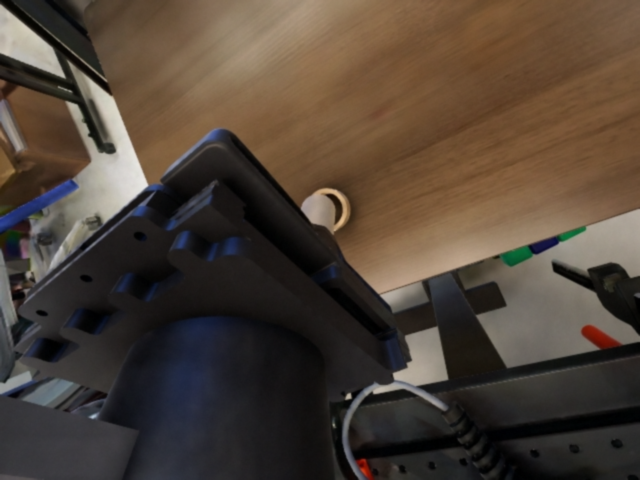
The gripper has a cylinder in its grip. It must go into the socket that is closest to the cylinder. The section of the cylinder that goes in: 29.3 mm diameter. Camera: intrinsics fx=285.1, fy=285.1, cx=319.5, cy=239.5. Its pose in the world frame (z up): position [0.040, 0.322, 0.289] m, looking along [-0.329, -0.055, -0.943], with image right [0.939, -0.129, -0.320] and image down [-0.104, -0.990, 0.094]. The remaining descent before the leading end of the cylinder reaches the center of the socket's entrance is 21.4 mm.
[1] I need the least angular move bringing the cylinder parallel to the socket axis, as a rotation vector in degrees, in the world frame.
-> [-24, -10, 0]
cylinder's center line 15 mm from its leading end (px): (317, 217)
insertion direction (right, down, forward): [0.32, -0.09, 0.94]
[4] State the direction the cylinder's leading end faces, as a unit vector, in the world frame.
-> [-0.17, 0.40, -0.90]
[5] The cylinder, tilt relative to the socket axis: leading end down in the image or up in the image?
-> up
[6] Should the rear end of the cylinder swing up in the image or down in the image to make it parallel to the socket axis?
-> up
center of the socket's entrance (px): (325, 210)
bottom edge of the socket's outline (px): (325, 227)
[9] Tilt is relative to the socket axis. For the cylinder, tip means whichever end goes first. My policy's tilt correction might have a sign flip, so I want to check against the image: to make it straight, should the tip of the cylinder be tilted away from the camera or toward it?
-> The tip should be tilted toward the camera.
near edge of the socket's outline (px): (342, 210)
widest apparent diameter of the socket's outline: 35 px
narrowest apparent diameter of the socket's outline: 33 px
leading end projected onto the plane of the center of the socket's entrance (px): (325, 210)
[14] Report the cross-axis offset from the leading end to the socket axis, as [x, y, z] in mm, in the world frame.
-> [-0.1, 0.1, 0.0]
